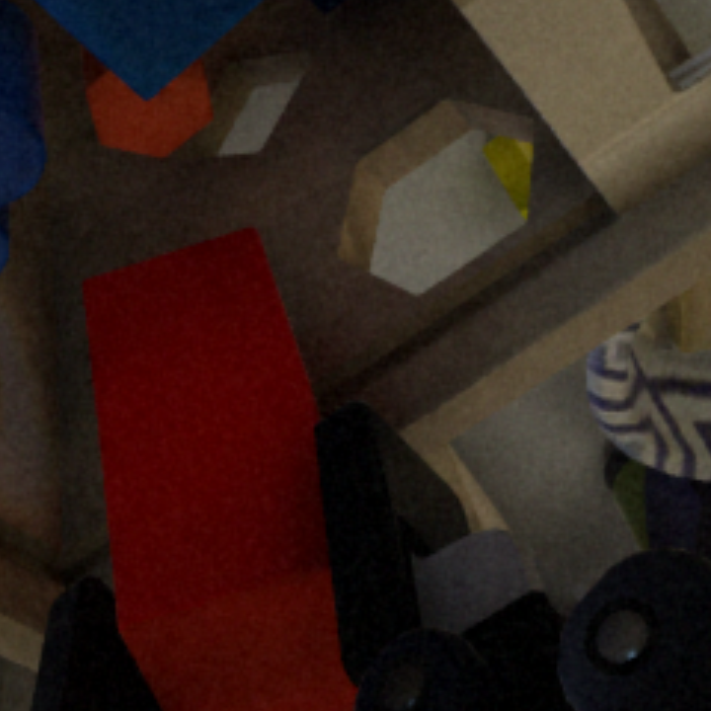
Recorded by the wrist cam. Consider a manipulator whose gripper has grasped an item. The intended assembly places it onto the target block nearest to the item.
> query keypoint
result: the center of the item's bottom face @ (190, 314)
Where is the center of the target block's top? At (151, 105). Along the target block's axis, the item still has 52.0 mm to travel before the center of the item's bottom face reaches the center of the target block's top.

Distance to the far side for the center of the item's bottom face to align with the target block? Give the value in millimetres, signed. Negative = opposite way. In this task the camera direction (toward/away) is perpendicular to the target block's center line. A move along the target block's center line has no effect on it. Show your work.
Leading end at (190, 314), target block at (151, 105)
Gap along the axis ≈ 52.0 mm
Pushed straight on, it lands at (155, 137)
Its miss has a component of 32.1 px to the far side
Scale that way ≈ 4.08 px/mm
Offset = 32.1 / 4.08 = 7.9 mm
Final answer: -7.9
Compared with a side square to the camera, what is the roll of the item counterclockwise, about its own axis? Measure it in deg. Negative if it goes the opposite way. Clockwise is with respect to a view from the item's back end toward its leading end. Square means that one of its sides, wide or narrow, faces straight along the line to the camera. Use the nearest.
6
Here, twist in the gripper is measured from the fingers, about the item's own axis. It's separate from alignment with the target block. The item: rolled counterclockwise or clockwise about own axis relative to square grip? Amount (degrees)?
clockwise, 25°
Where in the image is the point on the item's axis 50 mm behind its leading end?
(250, 593)
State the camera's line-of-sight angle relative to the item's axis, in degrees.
44°
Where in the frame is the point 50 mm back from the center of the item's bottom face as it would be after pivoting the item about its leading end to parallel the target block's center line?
(246, 597)
